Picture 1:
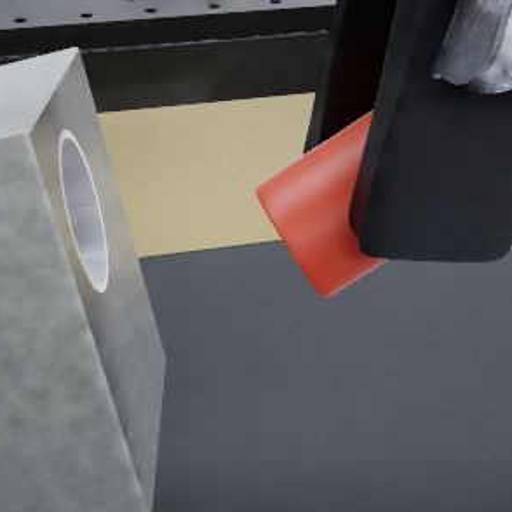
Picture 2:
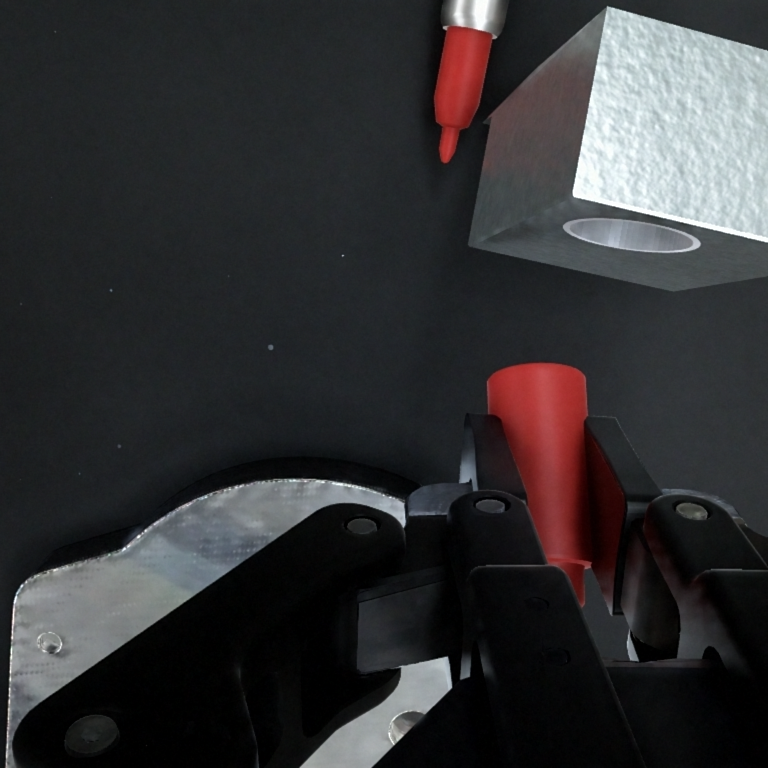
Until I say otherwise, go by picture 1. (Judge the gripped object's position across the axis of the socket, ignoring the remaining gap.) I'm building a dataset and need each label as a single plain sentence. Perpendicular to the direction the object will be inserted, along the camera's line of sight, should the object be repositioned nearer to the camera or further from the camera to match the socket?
It should be repositioned further from the camera.

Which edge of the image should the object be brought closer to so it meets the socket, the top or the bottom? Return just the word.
top

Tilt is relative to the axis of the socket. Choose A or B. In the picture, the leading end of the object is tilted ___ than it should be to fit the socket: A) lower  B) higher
A

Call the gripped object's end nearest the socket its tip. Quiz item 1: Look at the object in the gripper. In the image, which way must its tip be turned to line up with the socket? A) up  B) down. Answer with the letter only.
A

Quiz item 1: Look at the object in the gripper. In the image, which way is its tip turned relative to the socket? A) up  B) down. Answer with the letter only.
B

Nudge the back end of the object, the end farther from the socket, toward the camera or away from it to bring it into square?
Away from it

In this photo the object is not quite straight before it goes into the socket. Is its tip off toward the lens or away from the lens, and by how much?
Away from the lens, 2°
